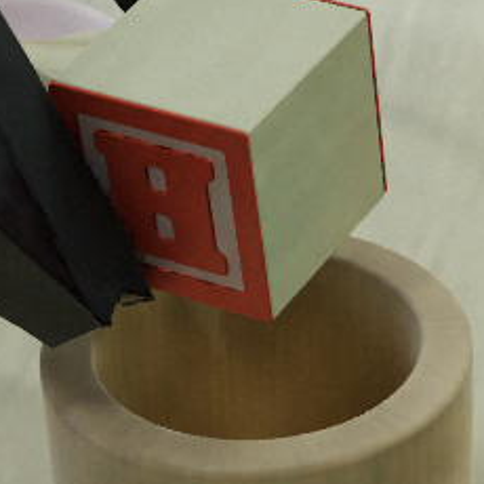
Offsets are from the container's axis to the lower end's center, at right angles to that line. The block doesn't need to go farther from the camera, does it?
No, it doesn't.
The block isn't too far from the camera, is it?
Yes, it is.
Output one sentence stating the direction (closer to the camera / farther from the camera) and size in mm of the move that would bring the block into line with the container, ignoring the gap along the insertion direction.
Move it 1.2 mm closer to the camera.
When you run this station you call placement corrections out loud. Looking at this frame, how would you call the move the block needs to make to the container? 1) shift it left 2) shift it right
2
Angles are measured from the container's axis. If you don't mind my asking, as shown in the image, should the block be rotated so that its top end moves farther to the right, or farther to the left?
Its top end should move 4° farther to the right.
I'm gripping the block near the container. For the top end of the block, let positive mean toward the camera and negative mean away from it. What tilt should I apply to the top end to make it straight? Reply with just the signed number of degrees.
-4
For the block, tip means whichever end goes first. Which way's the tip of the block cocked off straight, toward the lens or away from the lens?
Away
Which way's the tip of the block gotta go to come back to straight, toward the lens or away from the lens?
Toward
